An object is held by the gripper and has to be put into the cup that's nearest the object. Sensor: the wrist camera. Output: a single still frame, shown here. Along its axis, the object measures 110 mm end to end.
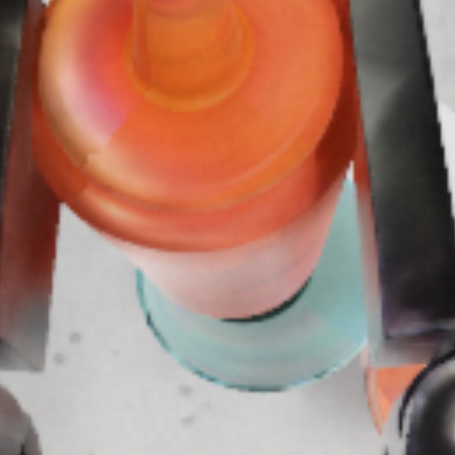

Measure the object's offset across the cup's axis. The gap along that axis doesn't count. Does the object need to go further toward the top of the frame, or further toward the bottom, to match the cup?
Further toward the bottom
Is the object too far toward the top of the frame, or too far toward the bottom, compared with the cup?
Too far toward the top
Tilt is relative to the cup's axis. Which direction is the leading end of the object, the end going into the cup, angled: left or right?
right
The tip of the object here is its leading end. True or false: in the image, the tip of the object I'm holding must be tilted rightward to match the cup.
False
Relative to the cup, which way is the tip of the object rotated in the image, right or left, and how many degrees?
Right, 4.0 degrees
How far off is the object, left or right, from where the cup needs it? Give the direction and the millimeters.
7 mm left
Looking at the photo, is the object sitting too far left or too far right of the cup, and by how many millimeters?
Too far left, 7 mm
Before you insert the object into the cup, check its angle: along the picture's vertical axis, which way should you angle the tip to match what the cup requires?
Up
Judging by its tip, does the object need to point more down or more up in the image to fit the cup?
up
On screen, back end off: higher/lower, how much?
Higher, 6.7°
